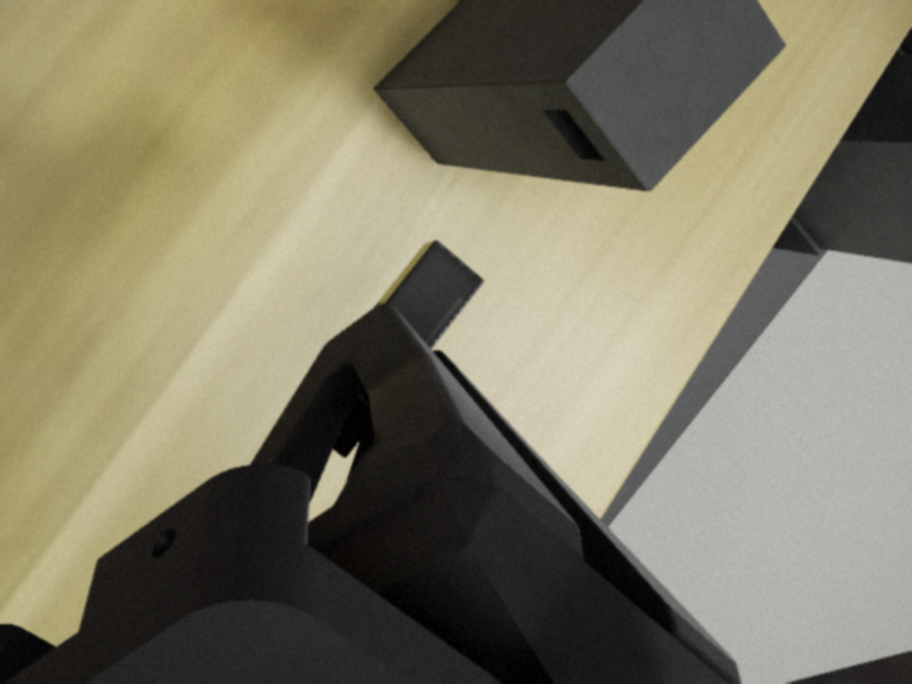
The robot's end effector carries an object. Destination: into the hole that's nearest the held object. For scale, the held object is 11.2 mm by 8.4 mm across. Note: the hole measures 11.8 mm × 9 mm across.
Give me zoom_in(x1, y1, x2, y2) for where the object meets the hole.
zoom_in(410, 80, 710, 380)
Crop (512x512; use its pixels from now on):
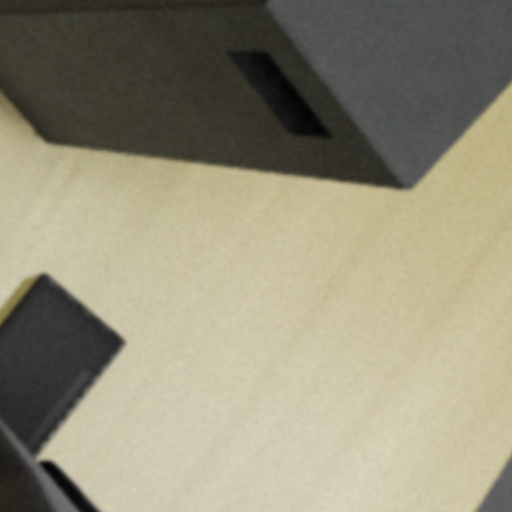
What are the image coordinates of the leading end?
(76, 308)
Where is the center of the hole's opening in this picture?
(278, 94)
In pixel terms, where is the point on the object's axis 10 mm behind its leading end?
(16, 384)
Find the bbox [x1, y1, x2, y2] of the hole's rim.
[224, 51, 333, 138]
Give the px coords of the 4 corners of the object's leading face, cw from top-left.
(25, 276), (44, 270), (129, 342), (106, 344)
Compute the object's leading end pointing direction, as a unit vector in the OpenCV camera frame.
[0.61, -0.78, 0.14]
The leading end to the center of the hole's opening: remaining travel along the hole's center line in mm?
30 mm
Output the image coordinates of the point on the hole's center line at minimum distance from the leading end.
(78, 303)
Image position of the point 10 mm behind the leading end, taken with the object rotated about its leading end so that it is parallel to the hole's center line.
(9, 378)
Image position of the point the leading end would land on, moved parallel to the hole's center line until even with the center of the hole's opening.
(274, 102)
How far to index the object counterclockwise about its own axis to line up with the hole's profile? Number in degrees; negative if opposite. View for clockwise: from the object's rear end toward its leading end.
-13
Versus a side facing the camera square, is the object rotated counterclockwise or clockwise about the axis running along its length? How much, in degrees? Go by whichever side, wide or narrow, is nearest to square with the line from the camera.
10° clockwise
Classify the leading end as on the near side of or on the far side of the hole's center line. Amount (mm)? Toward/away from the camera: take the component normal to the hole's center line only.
3 mm to the far side
